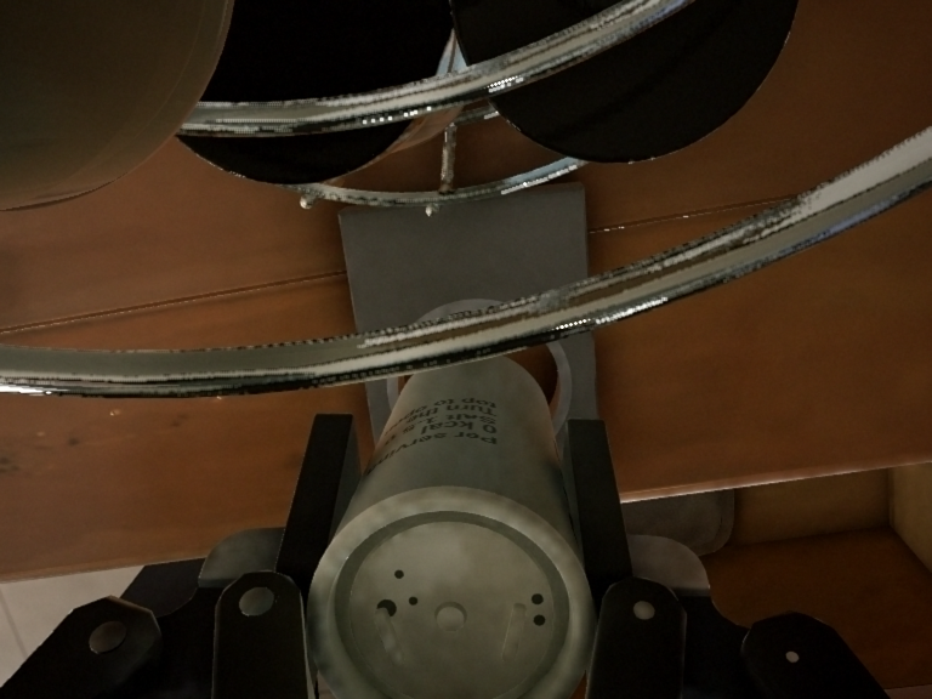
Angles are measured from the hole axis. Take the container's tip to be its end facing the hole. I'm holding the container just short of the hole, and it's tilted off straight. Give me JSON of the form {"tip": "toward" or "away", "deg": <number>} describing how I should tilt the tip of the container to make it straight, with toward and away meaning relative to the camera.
{"tip": "toward", "deg": 5.5}
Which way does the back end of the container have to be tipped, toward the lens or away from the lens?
Away from the lens
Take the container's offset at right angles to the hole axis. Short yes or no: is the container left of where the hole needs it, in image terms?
Yes
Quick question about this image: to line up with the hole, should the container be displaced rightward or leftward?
It should be displaced rightward.
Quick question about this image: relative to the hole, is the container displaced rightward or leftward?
It's displaced leftward.
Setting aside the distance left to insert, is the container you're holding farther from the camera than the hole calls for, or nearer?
Farther
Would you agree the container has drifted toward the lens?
No
